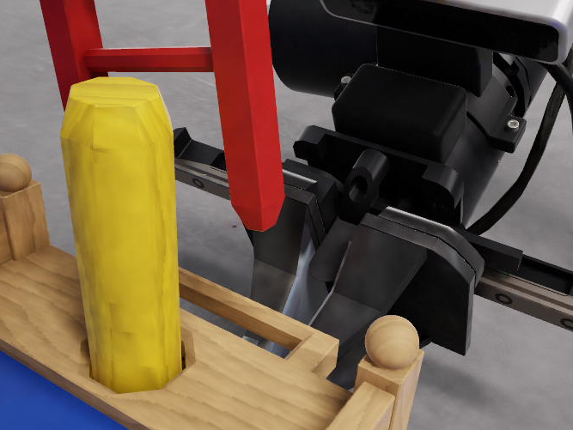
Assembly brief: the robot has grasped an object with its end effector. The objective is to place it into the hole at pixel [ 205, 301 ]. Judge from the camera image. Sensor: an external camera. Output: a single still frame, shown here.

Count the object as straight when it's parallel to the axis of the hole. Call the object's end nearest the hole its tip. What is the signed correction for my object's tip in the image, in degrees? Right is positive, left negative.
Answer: -7°

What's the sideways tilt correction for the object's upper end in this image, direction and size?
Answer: Right, 7°

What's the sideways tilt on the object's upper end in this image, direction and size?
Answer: Left, 7°

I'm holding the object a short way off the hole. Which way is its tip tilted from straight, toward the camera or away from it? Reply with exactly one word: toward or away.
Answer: toward

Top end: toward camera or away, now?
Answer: away

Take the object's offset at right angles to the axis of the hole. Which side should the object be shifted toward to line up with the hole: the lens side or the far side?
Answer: the far side

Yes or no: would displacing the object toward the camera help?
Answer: No

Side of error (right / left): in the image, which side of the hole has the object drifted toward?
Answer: Left
